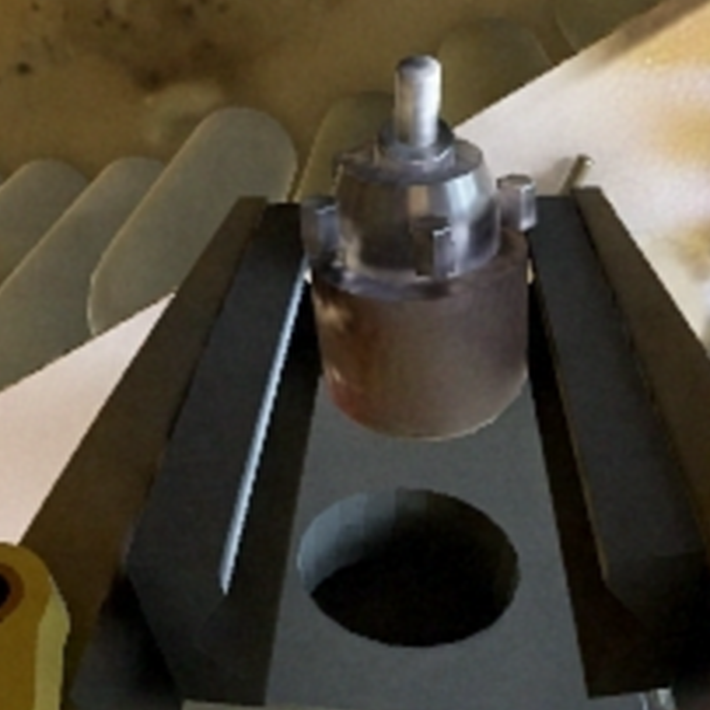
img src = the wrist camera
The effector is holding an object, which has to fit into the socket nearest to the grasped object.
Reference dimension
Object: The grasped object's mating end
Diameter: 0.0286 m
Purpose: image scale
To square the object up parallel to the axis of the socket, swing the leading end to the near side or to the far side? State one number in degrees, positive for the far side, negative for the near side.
-1

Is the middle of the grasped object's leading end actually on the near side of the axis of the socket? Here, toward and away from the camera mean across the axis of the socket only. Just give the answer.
No

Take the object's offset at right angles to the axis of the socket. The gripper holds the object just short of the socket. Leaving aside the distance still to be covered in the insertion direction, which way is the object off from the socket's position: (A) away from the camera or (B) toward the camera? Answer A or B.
A

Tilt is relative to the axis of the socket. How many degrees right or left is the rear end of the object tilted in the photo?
8° left.

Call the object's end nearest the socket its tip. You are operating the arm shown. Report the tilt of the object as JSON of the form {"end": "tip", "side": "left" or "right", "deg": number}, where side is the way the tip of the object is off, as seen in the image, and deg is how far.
{"end": "tip", "side": "right", "deg": 8}

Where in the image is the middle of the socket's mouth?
x=409, y=561

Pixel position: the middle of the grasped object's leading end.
x=426, y=382

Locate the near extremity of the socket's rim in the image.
x=399, y=647

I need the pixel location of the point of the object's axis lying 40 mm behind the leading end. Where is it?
x=410, y=122

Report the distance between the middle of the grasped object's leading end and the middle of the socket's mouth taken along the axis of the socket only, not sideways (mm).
29.1 mm

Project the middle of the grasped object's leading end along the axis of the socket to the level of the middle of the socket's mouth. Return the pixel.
x=410, y=519
